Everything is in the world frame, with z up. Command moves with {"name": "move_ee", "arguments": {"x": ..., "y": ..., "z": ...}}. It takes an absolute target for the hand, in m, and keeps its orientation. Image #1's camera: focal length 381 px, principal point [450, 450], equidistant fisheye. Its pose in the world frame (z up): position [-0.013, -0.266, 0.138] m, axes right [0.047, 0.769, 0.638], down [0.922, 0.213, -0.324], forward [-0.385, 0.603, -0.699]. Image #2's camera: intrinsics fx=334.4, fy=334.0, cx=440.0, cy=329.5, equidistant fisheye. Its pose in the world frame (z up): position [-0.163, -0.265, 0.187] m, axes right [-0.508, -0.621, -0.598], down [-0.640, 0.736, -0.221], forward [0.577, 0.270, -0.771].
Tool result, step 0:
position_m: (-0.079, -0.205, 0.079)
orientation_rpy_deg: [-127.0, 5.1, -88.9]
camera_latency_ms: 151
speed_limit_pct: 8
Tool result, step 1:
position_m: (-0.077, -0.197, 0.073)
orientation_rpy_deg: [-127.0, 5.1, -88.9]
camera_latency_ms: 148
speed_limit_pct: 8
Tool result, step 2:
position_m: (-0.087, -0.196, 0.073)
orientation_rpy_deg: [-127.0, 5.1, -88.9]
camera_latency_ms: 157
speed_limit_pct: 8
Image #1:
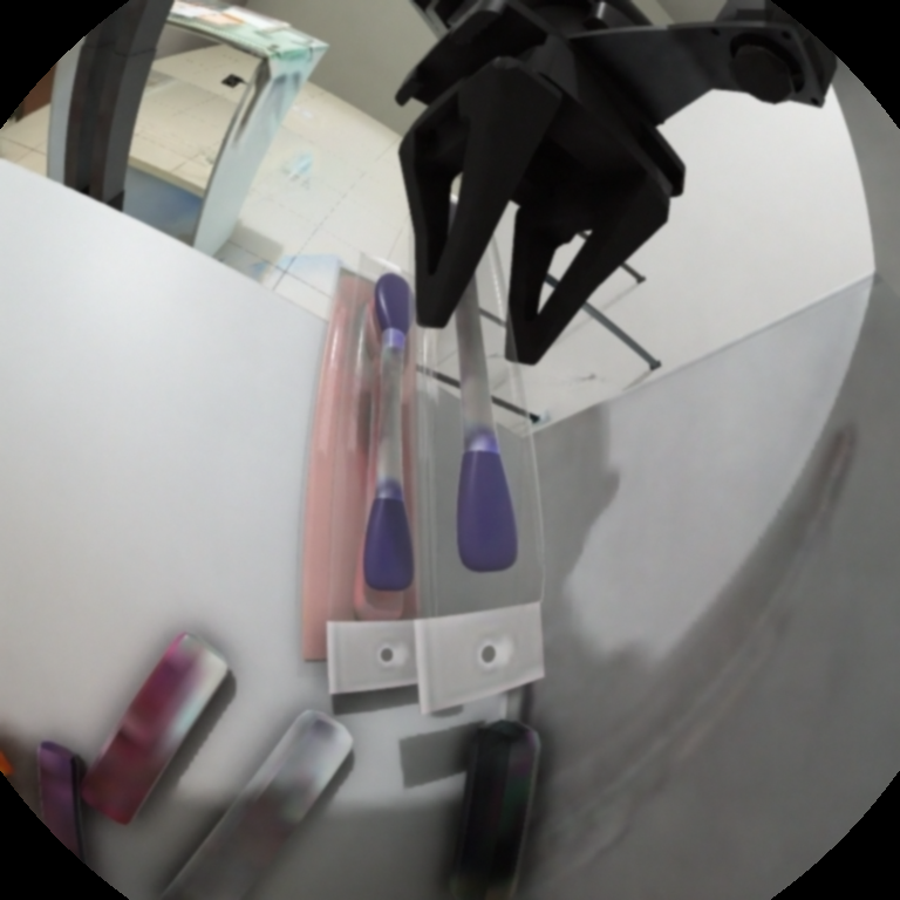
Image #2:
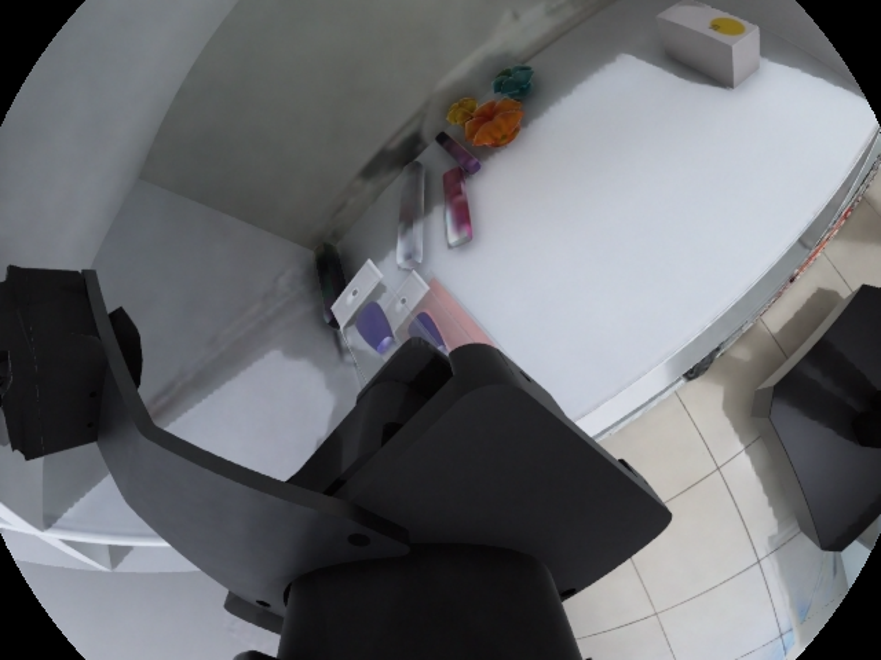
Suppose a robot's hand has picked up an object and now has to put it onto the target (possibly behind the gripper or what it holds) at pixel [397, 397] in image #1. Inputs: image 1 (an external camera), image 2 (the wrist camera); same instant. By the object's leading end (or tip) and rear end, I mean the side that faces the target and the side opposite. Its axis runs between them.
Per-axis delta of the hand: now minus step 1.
(-0.010, 0.001, 0.000)
